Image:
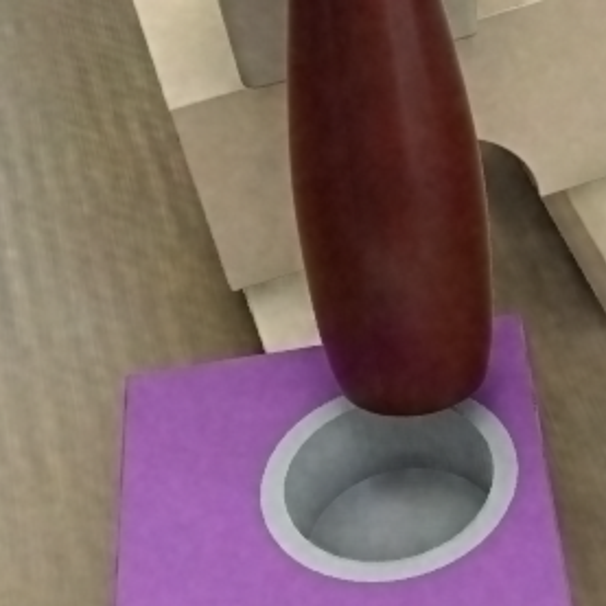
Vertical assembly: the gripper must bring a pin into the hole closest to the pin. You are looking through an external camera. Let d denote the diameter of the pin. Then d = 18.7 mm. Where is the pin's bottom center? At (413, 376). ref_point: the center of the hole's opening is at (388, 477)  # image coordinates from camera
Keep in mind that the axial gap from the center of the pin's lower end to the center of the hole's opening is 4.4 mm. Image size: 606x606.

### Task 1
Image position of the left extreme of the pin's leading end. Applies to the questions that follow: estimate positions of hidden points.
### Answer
(336, 388)
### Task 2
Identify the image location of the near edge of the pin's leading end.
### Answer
(425, 419)
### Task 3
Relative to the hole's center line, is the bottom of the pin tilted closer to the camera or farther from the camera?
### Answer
Closer
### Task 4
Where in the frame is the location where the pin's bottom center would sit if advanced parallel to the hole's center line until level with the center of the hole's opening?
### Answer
(419, 405)
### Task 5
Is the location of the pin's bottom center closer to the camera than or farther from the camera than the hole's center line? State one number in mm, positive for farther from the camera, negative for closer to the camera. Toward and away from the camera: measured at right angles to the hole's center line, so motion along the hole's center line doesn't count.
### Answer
9.5
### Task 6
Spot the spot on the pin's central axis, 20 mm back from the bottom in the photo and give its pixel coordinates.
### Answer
(390, 199)
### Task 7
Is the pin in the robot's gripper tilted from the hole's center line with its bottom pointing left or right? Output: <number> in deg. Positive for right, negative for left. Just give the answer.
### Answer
-4
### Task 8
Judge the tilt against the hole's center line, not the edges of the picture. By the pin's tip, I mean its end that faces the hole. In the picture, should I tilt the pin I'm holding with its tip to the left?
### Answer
No
